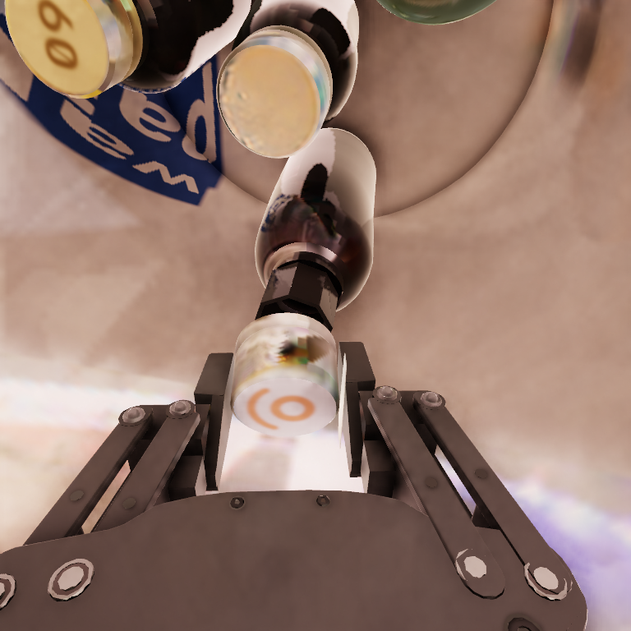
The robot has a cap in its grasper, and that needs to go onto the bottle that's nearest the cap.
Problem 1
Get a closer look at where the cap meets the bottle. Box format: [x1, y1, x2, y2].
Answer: [170, 270, 390, 490]
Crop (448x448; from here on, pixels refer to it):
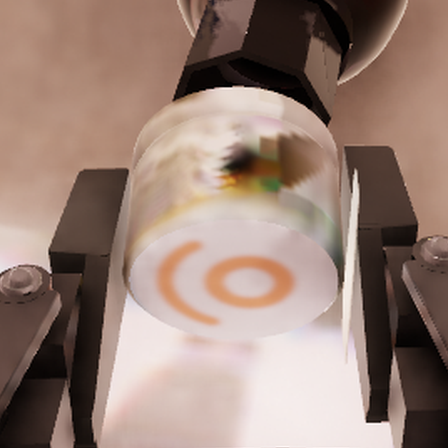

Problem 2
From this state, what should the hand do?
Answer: Swing the cap's tail end 9.8° left, pivoting on its leading end. Then push it straight on.

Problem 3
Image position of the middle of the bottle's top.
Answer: [248, 114]

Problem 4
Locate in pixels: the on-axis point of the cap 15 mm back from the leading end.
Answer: [235, 246]

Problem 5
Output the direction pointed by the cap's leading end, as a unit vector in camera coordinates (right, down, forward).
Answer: [-0.03, -0.69, 0.73]

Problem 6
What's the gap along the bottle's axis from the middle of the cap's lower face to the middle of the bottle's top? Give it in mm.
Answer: 11.4 mm

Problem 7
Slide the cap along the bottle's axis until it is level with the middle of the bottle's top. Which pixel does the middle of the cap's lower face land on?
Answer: [250, 112]
